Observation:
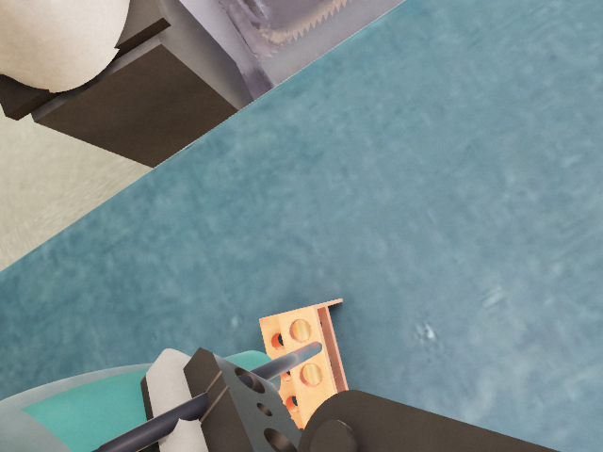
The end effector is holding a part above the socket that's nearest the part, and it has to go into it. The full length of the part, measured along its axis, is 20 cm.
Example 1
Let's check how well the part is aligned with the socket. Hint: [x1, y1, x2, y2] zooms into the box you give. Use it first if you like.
[280, 230, 440, 390]
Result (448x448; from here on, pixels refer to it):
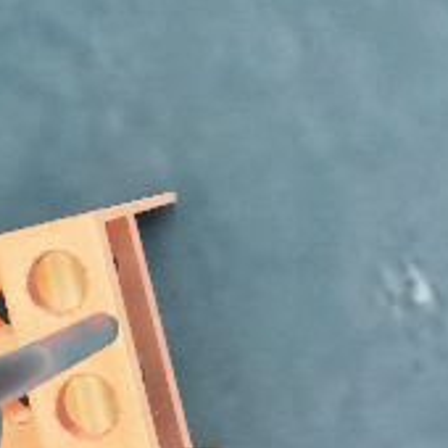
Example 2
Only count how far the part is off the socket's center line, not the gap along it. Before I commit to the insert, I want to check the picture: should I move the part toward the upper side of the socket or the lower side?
Move it toward the upper side in the picture.
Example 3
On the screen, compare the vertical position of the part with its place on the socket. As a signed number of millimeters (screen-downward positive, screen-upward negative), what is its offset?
+2.5 mm
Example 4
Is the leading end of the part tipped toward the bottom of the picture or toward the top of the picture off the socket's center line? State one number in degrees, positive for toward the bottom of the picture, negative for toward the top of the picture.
1
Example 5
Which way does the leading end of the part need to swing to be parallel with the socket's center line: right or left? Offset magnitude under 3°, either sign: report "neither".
neither
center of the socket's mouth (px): (56,282)
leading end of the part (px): (113,323)
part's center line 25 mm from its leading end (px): (78,341)
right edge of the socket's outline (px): (86,283)
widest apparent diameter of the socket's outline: 63 px
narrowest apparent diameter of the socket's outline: 59 px
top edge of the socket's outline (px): (56,251)
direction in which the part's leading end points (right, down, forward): [0.26, 0.11, 0.96]
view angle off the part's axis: 14°
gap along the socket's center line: 38.6 mm
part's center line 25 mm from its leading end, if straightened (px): (81,343)
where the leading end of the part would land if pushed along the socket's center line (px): (153,298)
